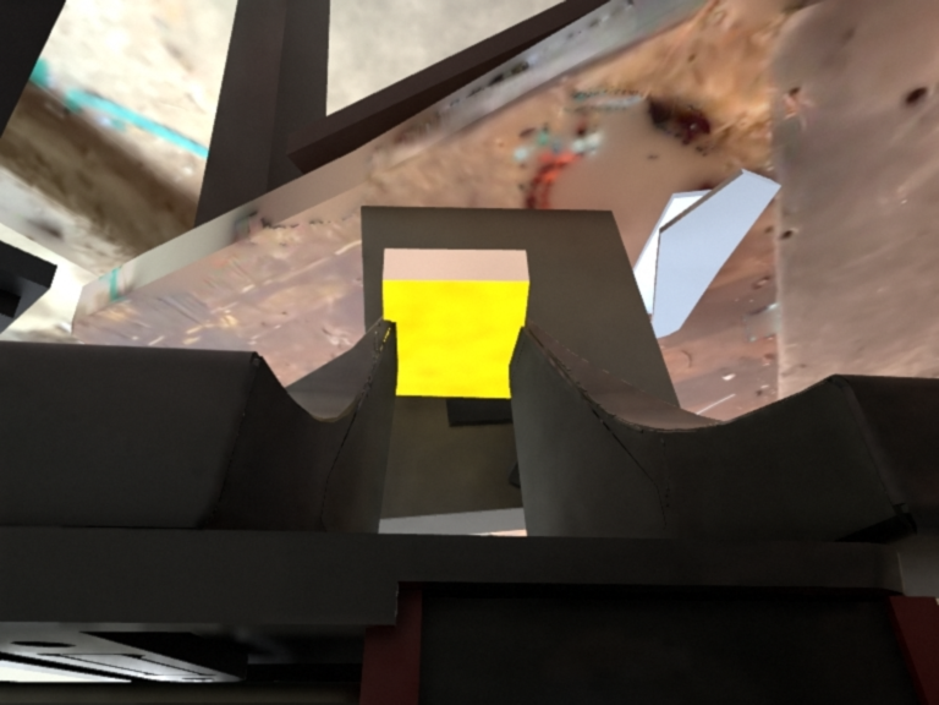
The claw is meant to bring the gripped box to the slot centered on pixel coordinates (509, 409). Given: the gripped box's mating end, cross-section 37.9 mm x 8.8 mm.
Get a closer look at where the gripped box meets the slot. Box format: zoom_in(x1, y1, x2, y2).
zoom_in(230, 130, 650, 550)
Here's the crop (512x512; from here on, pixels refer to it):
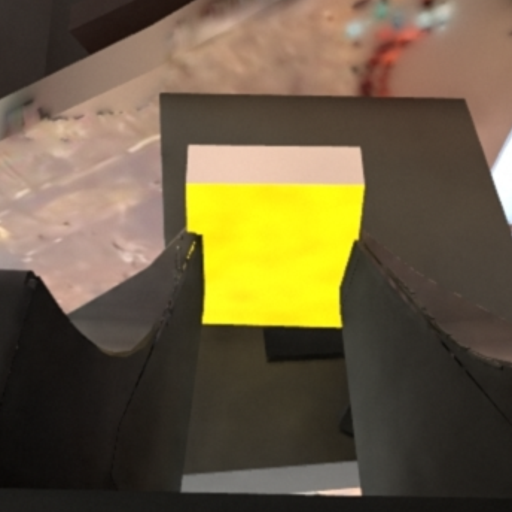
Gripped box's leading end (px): [269, 308]
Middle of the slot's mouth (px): [340, 341]
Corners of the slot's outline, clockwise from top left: [262, 327], [409, 321], [417, 354], [266, 362]
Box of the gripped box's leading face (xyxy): [189, 290, 347, 327]
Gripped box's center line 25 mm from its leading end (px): [281, 250]
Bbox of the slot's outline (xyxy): [262, 321, 417, 362]
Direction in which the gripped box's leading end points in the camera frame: [-0.13, 0.53, 0.84]
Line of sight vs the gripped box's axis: 30°
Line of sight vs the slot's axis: 30°
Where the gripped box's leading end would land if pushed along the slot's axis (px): [265, 326]
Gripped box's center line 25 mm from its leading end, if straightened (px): [283, 250]
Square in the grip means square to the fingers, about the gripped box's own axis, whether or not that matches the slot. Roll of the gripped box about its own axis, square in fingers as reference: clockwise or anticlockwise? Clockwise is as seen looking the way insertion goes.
Anticlockwise
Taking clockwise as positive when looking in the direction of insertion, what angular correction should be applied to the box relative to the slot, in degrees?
-5°
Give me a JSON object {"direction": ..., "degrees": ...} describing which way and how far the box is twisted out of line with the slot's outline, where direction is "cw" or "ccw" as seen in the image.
{"direction": "cw", "degrees": 5}
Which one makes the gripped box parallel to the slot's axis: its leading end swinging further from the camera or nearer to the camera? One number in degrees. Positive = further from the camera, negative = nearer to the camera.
0
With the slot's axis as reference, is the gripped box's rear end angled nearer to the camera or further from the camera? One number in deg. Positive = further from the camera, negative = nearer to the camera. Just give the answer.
0
